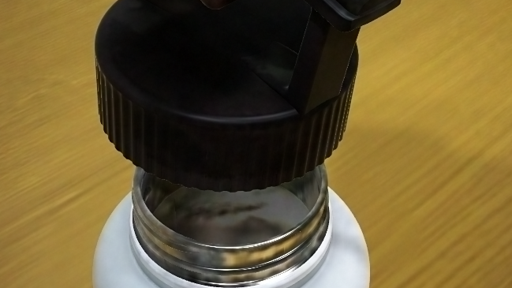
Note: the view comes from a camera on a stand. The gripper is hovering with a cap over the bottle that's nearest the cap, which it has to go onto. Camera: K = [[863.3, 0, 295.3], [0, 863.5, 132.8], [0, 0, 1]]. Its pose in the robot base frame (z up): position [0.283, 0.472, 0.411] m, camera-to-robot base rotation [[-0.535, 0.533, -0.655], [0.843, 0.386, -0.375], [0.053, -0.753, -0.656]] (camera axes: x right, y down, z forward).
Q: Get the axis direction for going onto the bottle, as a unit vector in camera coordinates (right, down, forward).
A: [-0.05, 0.75, 0.66]

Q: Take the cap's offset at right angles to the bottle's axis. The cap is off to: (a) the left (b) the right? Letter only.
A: a

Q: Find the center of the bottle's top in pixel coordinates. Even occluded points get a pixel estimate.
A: [231, 175]

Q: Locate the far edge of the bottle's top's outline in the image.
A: [231, 111]

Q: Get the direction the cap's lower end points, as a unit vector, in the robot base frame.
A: [0.02, -0.05, -1.00]

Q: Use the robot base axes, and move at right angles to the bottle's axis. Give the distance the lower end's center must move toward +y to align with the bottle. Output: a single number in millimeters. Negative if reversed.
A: 0.3

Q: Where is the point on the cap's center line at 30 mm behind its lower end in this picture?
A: [230, 15]

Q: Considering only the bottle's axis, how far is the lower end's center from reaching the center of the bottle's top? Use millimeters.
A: 28.6 mm

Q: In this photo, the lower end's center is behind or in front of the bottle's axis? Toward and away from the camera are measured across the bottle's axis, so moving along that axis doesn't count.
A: in front

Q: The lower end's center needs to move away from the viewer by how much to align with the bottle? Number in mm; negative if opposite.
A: 2.3

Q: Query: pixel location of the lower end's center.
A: [224, 106]

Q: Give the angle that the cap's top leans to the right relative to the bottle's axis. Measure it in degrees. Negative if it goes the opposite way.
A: 3

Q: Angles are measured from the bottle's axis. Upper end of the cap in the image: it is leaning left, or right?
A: right

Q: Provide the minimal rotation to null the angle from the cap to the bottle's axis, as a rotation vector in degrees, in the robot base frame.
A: [3, 1, 0]

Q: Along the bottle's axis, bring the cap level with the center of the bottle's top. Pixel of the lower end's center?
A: [224, 180]

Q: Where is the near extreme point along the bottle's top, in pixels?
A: [231, 249]

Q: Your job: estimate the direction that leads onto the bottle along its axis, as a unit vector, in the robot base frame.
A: [0.00, 0.00, -1.00]
